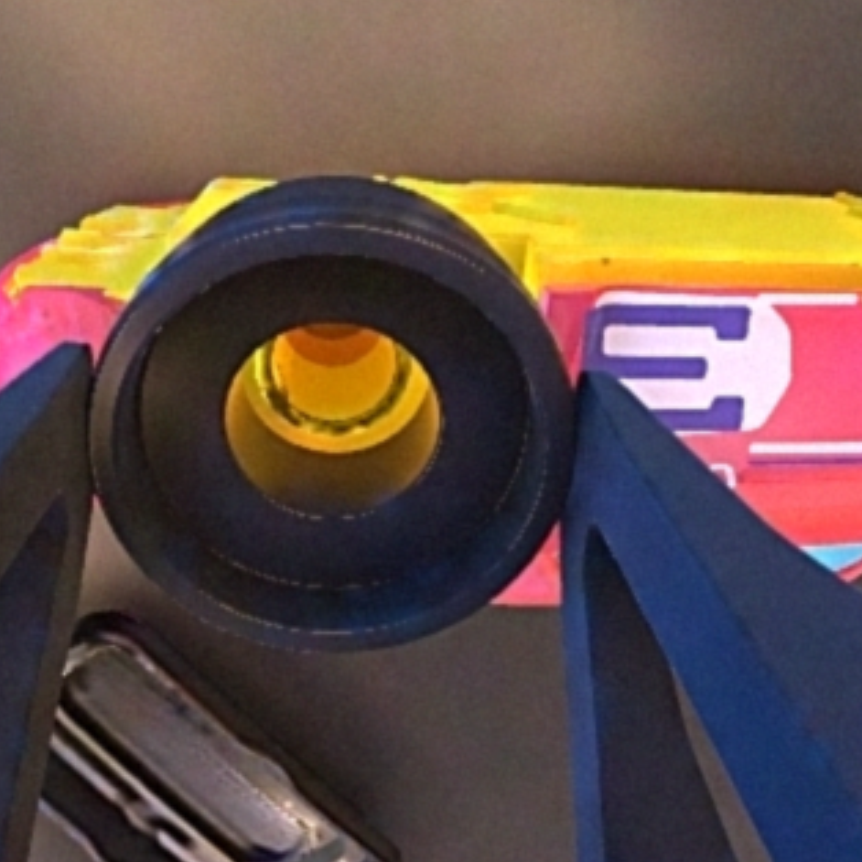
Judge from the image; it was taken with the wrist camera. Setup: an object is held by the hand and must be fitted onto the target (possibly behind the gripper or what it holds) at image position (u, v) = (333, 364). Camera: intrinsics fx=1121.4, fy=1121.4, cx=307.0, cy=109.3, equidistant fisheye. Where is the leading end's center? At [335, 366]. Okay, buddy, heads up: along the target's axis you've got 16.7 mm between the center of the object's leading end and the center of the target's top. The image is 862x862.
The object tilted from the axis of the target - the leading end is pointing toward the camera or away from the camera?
Toward

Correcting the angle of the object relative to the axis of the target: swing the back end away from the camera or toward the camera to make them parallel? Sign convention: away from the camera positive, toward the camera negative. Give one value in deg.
-6

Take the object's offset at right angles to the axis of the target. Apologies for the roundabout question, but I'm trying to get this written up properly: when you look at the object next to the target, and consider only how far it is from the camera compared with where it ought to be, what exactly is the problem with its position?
It's too close to the camera
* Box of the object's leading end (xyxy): [139, 173, 531, 535]
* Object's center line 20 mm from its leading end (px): [330, 444]
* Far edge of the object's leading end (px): [339, 535]
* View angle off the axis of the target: 16 deg
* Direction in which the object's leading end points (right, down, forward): [0.05, -0.16, 0.99]
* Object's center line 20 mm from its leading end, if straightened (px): [336, 424]
